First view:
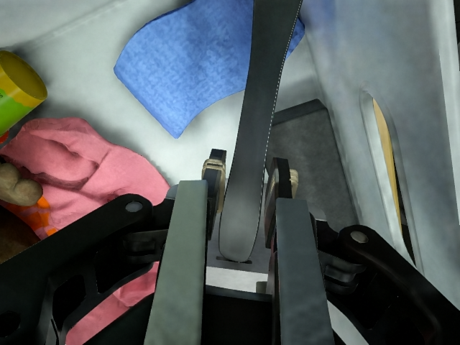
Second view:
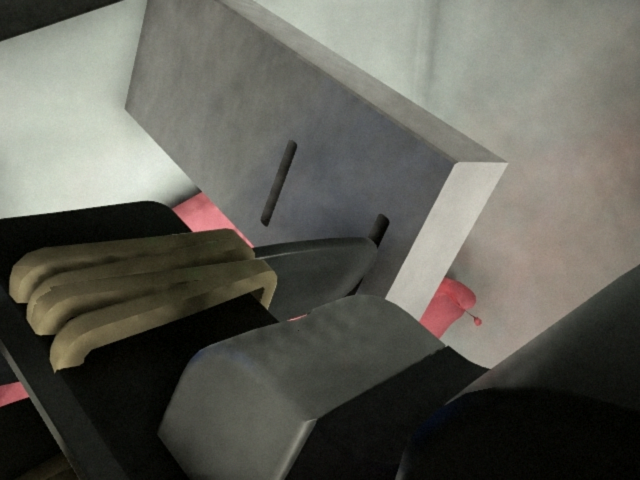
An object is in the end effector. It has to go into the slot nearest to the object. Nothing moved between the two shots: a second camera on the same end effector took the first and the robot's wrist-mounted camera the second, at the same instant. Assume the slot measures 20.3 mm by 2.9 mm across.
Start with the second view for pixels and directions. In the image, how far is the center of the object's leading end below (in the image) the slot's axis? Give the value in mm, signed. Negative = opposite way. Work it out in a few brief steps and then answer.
Leading end at [362, 271], slot at [363, 262]
Gap along the axis ≈ 1.4 mm
Pushed straight in, it lands at [367, 270]
Its miss has a component of 8.3 px down in the image
Scale that way ≈ 5.48 px/mm
Offset = 8.3 / 5.48 = 1.5 mm
Answer: +1.5
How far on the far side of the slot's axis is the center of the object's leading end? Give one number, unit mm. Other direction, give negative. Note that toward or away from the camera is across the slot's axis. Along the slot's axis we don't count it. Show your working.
The second view: leading end at [362, 271], slot at [363, 262]
The first view: leading end at [233, 259], slot at [233, 260]
Let g be the gap along the axis, d the offset away from the second view's camera, and s the offset downward in the second view
s ≈ 1.5 mm
In the second view it looks 0.4 mm out along the axis: 0.67 g + 0.74 d - 0.01 s = 0.4
In the first view it looks -0.5 mm across the axis (right is positive): -0.75 d - 0.66 s = -0.5
Solving: g = 1.3 mm, d = -0.7 mm
Answer: -0.7
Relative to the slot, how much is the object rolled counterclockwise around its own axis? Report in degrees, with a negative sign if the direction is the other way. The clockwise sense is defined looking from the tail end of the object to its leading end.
-12
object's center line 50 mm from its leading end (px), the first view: [246, 180]
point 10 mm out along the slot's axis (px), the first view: [236, 245]
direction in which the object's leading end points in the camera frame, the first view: [-0.12, 0.88, 0.46]
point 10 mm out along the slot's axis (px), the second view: [324, 268]
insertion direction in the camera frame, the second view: [0.72, -0.09, 0.69]
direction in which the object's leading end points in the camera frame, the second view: [0.70, -0.09, 0.70]
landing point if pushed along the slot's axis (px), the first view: [232, 261]
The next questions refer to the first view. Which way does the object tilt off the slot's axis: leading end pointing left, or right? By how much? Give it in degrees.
0°
